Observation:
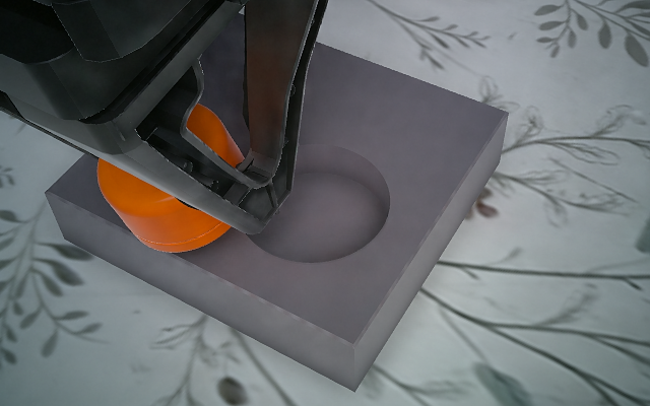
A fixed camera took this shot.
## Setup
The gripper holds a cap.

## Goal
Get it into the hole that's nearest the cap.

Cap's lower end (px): (188, 194)
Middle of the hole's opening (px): (313, 200)
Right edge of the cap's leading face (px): (251, 175)
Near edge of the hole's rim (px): (325, 261)
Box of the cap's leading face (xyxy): [127, 140, 251, 252]
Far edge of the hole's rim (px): (301, 145)
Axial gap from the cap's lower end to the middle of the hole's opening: 6.4 mm
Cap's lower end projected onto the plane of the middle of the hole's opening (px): (193, 212)

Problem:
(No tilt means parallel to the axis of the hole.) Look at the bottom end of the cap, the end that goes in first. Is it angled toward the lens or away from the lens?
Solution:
away

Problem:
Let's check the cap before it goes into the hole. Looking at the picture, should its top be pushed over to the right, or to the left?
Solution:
Right

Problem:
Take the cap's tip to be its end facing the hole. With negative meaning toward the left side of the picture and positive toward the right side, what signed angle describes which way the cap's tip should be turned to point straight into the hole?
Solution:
-14°
